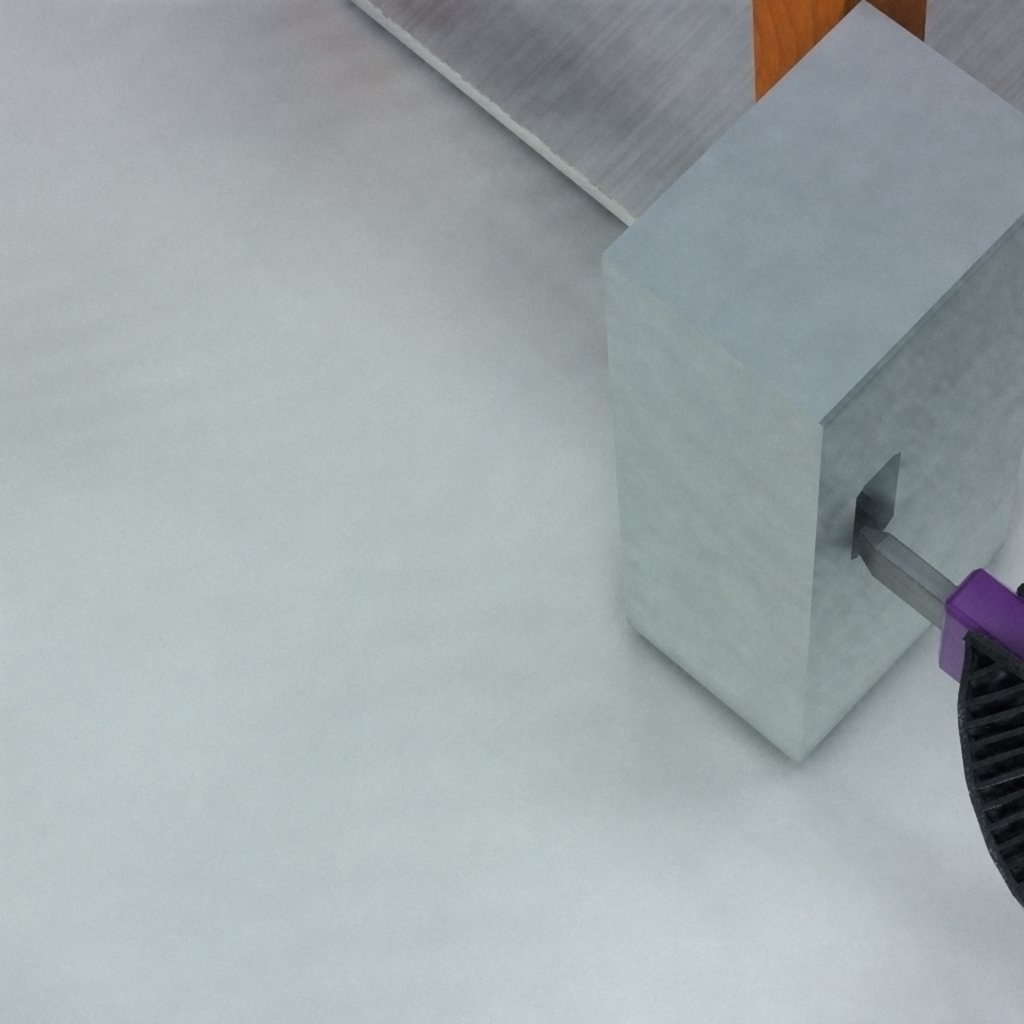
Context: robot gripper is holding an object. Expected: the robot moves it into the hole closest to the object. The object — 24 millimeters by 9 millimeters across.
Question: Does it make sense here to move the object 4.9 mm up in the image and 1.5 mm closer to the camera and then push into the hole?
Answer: Yes. It's already straight, so go ahead.
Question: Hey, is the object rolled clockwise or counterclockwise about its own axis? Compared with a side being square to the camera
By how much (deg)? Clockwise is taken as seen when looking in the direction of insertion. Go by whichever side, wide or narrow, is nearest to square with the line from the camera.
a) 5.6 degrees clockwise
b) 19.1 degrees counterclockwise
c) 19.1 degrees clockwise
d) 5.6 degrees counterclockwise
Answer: c
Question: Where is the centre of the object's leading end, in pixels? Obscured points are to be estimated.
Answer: [860, 538]
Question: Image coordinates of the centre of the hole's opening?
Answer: [875, 507]
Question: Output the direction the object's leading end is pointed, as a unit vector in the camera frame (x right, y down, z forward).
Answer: [-0.73, -0.60, 0.33]
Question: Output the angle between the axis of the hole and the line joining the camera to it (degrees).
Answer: 75.9
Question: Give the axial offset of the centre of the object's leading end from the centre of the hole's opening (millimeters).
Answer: 0.7
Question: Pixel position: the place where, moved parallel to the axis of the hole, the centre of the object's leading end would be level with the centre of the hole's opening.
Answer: [856, 535]
